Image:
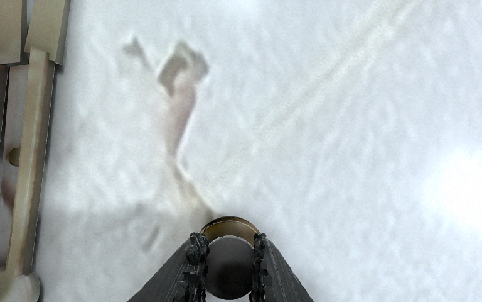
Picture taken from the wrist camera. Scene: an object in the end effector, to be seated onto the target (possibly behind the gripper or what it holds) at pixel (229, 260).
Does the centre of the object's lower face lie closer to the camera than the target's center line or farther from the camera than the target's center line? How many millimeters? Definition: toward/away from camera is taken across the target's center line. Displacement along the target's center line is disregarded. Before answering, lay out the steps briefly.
Leading end at (229,265), target at (229,260)
Gap along the axis ≈ 5.4 mm
Pushed straight on, it lands at (229,259)
Its miss has a component of 0.5 px closer to the camera
Scale that way ≈ 3.3 px/mm
Offset = 0.5 / 3.3 = 0.2 mm
Answer: closer, 0.2 mm
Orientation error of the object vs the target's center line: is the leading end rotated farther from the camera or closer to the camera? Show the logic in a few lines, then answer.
Leading end at (229,265)
10 mm back along its center line: (228,273)
If it were straight, that would be at (229,278)
The difference has a component of 4.6 px closer to the camera
At about 3.85 px/mm, that's 4.6 / 3.85 = 1.2 mm
Its back end leans asin(1.2 / 10) = 7° that way, so its leading end points farther from the camera
Answer: farther
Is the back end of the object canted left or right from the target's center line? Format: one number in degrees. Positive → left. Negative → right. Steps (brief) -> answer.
Leading end at (229,265)
10 mm back along its center line: (228,273)
If it were straight, that would be at (229,278)
The difference has a component of 0.6 px left
At about 3.85 px/mm, that's 0.6 / 3.85 = 0.2 mm
Its back end leans asin(0.2 / 10) = 1° that way, so its leading end points right
Answer: 1
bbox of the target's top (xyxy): [190, 221, 267, 298]
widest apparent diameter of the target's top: 79 px
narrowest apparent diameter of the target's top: 77 px
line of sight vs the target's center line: 17°
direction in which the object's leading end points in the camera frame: [-0.01, 0.12, 0.99]
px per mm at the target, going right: 3.3
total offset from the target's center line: 0.2 mm
